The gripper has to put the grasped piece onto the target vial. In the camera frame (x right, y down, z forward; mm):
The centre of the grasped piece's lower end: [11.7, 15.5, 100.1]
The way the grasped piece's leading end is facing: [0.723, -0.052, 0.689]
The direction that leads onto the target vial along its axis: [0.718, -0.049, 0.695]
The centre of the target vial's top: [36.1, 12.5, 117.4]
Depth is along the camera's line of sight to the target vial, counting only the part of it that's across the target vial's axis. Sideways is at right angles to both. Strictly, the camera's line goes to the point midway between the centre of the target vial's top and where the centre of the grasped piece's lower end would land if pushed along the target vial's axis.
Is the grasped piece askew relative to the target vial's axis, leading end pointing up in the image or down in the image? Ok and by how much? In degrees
0 degrees
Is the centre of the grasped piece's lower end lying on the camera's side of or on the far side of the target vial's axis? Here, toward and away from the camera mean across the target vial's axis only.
far side
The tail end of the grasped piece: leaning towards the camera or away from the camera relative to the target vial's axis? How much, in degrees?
1 degree away
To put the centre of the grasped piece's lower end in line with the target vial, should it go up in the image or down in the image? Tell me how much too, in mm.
0 mm
